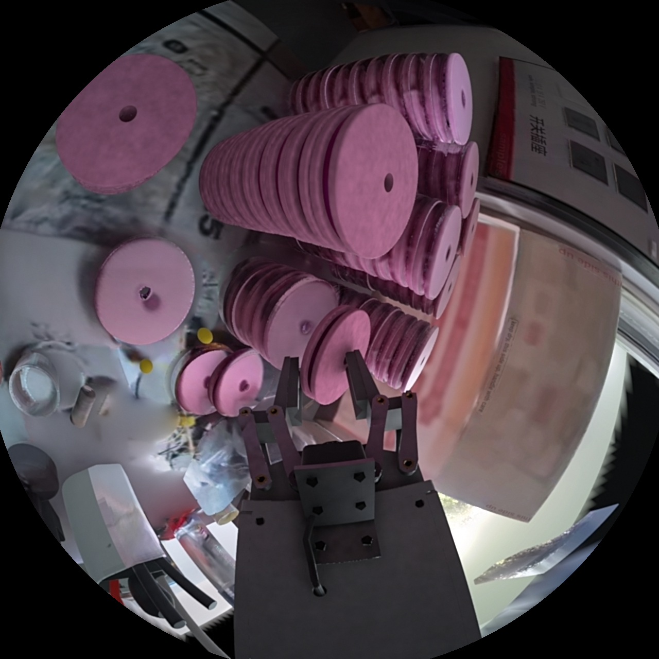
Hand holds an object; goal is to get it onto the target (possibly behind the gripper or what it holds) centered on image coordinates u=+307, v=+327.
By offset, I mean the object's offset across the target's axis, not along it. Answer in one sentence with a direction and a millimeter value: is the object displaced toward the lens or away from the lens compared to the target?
It is displaced 16.6 mm away from the lens.
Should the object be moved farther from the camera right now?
No
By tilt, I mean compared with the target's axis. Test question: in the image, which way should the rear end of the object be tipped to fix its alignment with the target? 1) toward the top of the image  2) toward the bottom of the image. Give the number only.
2
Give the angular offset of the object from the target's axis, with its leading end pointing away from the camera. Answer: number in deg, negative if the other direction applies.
-1
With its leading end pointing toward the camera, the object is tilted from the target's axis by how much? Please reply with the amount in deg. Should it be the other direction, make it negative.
1
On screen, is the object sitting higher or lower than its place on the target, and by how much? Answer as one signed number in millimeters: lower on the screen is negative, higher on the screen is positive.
-7.5 mm
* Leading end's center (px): (331, 352)
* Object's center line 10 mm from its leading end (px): (341, 356)
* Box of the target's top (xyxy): [267, 280, 337, 371]
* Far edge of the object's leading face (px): (347, 360)
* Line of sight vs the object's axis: 64°
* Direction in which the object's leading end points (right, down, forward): [-0.82, -0.33, 0.47]
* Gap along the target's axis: 24.8 mm
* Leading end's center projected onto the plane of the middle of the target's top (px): (311, 340)
